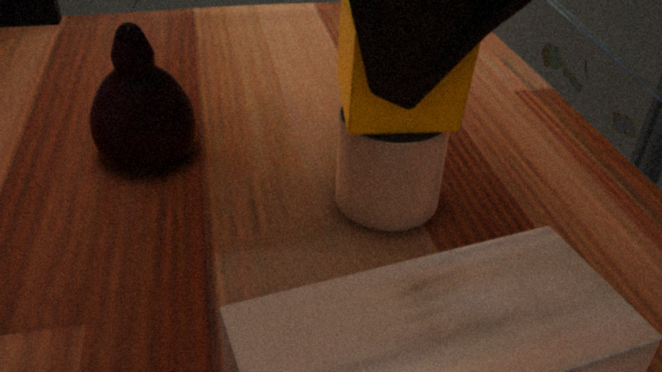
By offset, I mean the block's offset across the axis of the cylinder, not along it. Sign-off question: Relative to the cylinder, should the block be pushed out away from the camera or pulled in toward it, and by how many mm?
In toward the camera, 2 mm

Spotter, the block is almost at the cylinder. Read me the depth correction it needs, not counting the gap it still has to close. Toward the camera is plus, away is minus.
+2 mm

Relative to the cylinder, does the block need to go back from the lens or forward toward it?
Forward toward the lens, 2 mm.

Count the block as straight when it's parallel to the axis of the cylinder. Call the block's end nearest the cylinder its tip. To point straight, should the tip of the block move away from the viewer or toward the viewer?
toward

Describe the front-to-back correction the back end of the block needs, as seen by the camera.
Leaning away from the camera

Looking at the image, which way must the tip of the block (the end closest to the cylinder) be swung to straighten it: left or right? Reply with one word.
right

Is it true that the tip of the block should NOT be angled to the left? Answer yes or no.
yes
